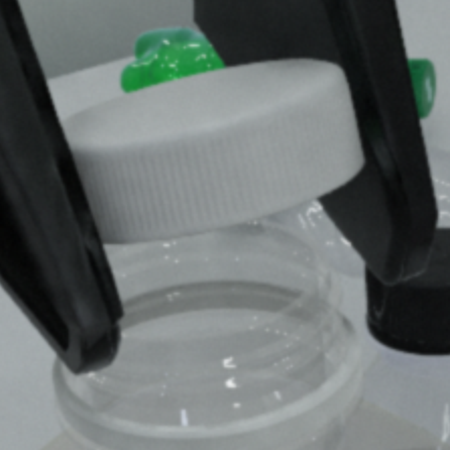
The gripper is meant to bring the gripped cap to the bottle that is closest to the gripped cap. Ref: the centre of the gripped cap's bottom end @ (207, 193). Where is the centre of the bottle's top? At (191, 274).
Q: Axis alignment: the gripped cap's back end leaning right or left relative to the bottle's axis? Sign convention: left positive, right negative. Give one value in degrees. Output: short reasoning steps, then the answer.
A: Bottom at (207, 193)
10 mm back along its center line: (190, 118)
If it were straight, that would be at (198, 120)
The difference has a component of 7.8 px left
At about 8.11 px/mm, that's 7.8 / 8.11 = 1.0 mm
Its back end leans asin(1.0 / 10) = 6° that way, so its bottom points right
=> 6
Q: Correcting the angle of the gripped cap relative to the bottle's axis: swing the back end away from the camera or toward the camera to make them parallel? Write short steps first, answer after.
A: If it were straight, the gripped cap would be seen about 66° from end-on
It's seen about 77° from end-on
Its back end leans 77 - 66 = 11° away from the camera, so its bottom points toward the camera
=> toward
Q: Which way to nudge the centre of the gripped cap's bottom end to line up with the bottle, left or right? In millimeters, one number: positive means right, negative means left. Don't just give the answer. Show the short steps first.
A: Bottom at (207, 193), bottle at (191, 274)
Gap along the axis ≈ 10.7 mm
Pushed straight on, it lands at (216, 266)
Its miss has a component of 25.6 px right
Scale that way ≈ 7.77 px/mm
Offset = 25.6 / 7.77 = 3.3 mm
=> -3.3
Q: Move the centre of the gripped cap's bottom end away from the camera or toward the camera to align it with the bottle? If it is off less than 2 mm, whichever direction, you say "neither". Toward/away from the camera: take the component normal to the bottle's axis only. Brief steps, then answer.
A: Bottom at (207, 193), bottle at (191, 274)
Gap along the axis ≈ 10.7 mm
Pushed straight on, it lands at (216, 266)
Its miss has a component of 4.3 px away from the camera
Scale that way ≈ 3.44 px/mm
Offset = 4.3 / 3.44 = 1.2 mm
=> neither
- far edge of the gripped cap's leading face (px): (204, 160)
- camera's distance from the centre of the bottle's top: 19.8 cm
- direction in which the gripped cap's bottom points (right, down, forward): [0.27, 0.93, 0.24]
